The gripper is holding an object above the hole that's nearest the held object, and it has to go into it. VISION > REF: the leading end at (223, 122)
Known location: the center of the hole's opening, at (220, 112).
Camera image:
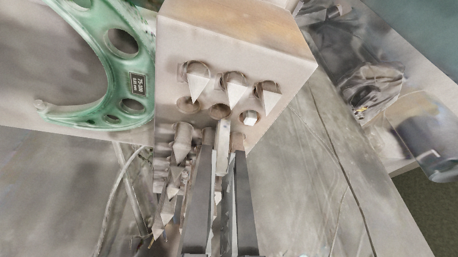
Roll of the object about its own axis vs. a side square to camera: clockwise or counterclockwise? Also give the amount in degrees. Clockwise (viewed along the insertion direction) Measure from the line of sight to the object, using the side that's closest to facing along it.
Hard to tell from this view: probably between 39° clockwise and 8° clockwise. A closer look or another angle would help.
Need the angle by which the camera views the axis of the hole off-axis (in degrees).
48
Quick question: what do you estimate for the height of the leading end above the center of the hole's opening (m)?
0.0069
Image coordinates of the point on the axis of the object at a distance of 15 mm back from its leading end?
(220, 149)
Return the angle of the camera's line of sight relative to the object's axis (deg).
61
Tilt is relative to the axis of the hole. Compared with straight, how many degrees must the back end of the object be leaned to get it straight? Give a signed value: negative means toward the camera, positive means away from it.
-10°
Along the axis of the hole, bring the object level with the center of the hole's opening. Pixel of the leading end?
(223, 112)
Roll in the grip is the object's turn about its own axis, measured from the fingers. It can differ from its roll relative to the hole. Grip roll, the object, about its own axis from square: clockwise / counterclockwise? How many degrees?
Hard to tell from this view: somewhere between 7° clockwise and 24° counterclockwise. I'd look again from closer, or from another side.
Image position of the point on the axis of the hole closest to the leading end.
(219, 122)
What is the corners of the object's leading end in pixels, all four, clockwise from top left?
(219, 118), (230, 120), (227, 125), (216, 123)
